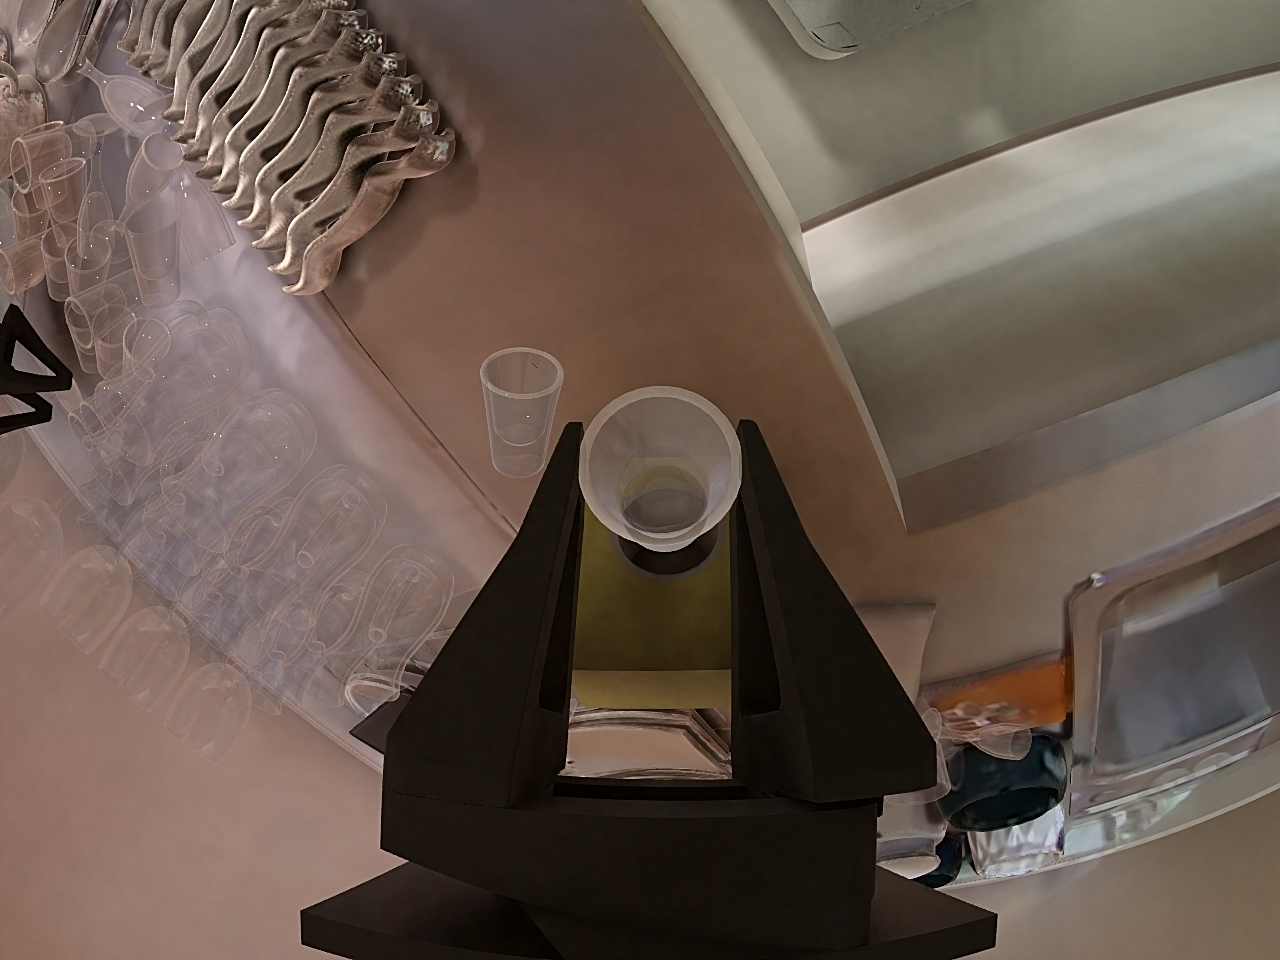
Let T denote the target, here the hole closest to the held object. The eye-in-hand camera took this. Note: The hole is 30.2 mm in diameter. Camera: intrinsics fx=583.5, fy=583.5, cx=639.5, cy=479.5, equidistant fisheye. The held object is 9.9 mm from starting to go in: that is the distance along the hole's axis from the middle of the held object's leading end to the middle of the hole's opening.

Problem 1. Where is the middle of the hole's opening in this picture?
(667, 529)
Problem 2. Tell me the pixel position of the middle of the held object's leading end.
(664, 510)
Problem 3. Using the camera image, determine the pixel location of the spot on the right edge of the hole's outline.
(717, 525)
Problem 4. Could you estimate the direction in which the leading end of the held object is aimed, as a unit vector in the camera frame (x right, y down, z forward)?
[0.06, 0.24, 0.97]
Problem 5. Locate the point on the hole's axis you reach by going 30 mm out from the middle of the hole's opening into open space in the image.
(662, 470)
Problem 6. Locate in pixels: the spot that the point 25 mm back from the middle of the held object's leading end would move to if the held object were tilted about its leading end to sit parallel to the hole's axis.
(659, 456)
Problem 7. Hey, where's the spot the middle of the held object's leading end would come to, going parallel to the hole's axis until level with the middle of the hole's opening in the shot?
(666, 527)
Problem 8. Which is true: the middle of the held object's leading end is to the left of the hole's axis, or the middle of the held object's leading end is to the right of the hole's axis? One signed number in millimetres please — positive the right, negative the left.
-0.4
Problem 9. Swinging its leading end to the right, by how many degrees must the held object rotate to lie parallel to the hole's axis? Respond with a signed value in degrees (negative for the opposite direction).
0
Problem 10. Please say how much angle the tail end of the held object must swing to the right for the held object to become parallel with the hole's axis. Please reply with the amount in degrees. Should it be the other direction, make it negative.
0
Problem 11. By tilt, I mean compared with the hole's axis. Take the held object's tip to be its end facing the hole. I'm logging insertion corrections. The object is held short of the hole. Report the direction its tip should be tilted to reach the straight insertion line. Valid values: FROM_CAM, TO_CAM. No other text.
TO_CAM
